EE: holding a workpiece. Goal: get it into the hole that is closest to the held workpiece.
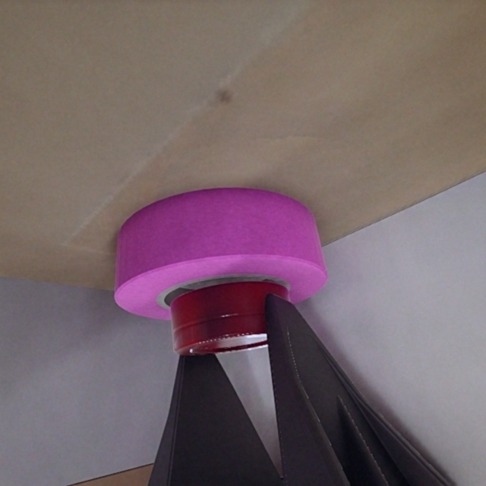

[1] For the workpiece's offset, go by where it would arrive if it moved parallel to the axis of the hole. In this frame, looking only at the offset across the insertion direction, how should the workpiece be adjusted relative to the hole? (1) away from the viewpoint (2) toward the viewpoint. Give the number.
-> 1

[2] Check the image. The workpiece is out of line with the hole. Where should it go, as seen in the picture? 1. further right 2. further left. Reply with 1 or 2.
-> 2

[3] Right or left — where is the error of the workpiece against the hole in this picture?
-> Right
